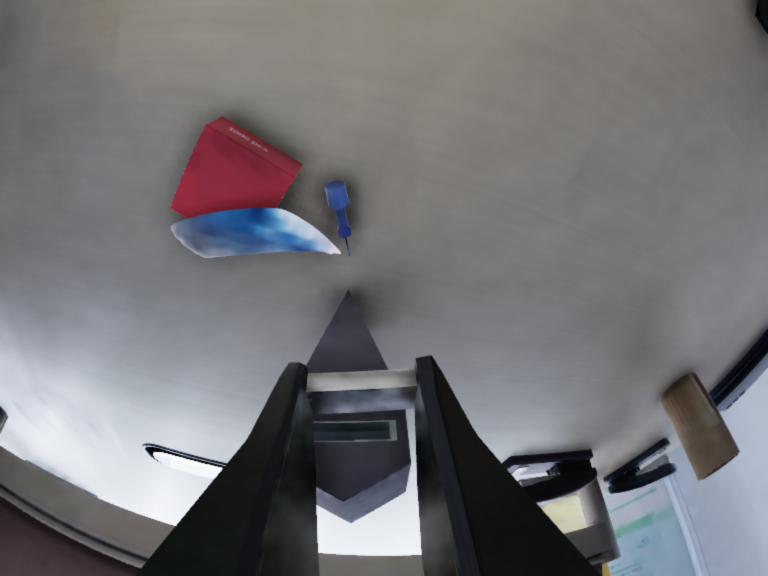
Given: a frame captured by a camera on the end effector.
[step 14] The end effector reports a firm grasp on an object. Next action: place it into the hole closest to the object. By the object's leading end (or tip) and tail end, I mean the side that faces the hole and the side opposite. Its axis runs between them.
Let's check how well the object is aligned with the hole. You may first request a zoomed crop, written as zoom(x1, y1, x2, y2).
zoom(250, 280, 500, 530)
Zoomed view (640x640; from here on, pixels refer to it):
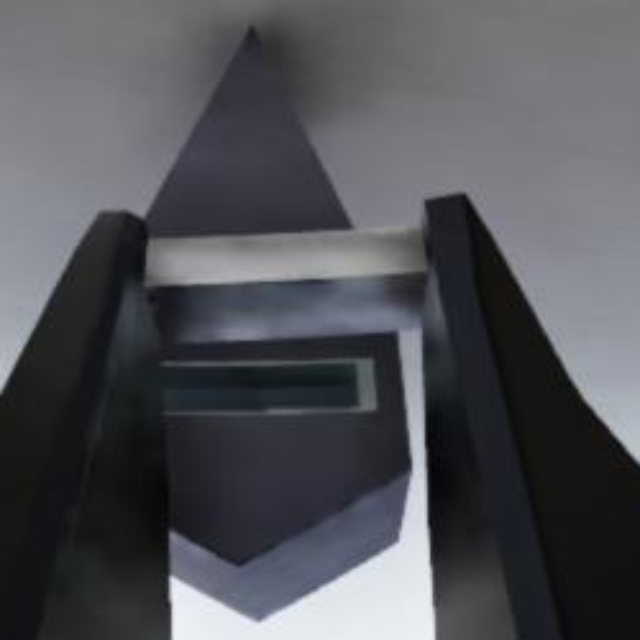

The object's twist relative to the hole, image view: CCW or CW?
CCW

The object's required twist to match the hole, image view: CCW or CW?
CW

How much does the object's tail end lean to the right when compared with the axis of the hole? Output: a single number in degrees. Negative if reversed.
-0.2

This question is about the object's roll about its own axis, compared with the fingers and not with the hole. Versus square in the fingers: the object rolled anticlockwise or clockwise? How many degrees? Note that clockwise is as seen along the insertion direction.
Anticlockwise, 2.7°

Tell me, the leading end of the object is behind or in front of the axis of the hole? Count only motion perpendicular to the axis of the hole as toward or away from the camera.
In front

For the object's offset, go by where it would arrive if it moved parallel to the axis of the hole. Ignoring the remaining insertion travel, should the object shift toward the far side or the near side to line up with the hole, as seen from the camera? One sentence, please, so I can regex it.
It should shift toward the far side.
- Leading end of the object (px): x=296, y=315
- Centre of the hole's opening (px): x=240, y=387
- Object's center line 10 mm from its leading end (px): x=293, y=263
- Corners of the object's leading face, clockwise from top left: x=163, y=298, x=426, y=284, x=434, y=327, x=160, y=343
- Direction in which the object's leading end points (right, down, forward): [-0.01, 0.79, 0.62]
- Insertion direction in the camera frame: [-0.01, 0.79, 0.61]
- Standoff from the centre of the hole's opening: 21 mm
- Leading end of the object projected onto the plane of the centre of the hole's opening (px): x=301, y=402
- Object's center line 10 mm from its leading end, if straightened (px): x=293, y=262
